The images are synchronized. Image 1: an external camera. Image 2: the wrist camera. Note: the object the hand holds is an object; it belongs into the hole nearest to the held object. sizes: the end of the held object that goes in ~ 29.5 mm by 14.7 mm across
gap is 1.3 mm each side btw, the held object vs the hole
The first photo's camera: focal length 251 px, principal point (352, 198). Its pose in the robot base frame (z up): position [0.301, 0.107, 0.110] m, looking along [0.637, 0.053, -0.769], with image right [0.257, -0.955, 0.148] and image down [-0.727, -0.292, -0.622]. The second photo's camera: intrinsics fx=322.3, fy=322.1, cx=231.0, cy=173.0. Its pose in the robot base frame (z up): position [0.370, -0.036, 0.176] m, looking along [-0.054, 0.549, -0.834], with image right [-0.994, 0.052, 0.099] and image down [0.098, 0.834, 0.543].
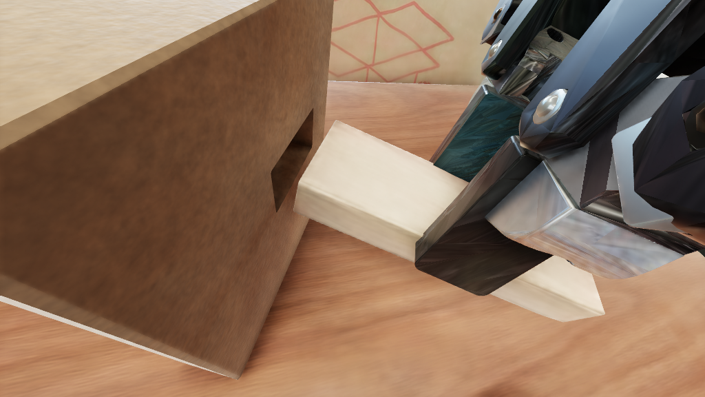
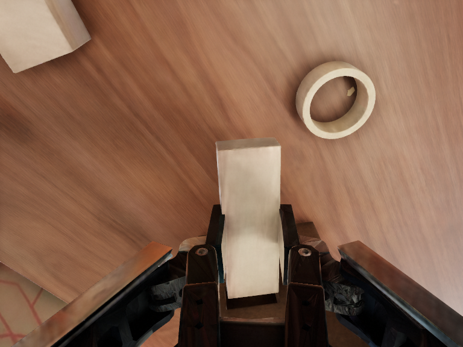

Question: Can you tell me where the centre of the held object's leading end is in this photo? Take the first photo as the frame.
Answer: (314, 163)
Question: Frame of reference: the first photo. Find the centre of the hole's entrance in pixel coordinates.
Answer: (295, 157)
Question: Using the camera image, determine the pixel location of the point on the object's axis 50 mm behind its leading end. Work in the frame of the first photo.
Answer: (459, 225)
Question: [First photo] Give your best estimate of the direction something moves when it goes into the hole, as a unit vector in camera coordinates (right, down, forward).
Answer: [-0.96, -0.27, 0.03]
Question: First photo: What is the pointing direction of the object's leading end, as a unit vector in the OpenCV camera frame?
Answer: [-0.92, -0.39, -0.06]
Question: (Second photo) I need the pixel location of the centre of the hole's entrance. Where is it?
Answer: (251, 293)
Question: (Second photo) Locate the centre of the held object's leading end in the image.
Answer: (251, 286)
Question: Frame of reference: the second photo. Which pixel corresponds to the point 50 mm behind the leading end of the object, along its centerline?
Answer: (248, 214)
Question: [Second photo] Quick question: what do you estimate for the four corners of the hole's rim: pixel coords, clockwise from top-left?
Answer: (223, 284), (274, 278), (280, 302), (226, 309)
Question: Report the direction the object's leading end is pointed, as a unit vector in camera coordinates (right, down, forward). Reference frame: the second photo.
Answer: [0.06, 0.91, 0.42]
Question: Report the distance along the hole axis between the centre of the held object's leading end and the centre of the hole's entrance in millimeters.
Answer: 6 mm
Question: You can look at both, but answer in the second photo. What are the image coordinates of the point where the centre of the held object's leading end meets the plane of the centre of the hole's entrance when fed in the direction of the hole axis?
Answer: (251, 293)
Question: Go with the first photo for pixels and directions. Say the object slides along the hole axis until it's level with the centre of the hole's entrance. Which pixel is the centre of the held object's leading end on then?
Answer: (295, 157)
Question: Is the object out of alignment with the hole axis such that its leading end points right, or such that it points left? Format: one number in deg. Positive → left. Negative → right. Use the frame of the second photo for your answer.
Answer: 1
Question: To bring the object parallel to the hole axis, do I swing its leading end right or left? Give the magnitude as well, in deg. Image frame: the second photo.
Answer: Right, 1°
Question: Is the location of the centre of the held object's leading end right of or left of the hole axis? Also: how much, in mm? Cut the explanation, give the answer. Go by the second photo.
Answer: 0 mm
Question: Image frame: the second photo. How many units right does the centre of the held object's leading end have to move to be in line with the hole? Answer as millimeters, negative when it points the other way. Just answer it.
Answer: 0
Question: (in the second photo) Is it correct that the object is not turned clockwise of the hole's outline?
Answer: Yes
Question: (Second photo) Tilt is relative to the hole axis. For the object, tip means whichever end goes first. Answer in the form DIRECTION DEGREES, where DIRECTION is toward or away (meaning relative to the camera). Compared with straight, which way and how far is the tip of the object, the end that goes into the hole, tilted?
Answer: toward 9
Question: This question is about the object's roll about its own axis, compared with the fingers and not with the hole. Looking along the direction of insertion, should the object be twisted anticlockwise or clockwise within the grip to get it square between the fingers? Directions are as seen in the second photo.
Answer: clockwise
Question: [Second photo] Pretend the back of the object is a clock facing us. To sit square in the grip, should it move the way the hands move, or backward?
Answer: It should move the way the hands move, 10°.
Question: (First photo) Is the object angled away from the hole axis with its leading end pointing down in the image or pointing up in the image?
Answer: Up
